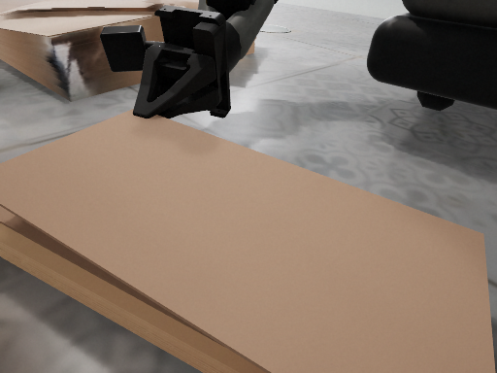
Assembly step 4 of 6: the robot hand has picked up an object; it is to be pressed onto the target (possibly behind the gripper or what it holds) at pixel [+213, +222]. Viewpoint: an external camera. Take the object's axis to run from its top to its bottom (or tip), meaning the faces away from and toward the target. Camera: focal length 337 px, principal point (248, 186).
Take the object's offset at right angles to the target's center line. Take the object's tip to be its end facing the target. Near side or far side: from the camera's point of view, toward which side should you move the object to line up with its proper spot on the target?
Far side

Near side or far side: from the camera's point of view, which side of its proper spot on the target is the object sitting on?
Near side

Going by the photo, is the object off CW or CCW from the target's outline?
It's off 2° CW.

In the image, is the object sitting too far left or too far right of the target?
Right
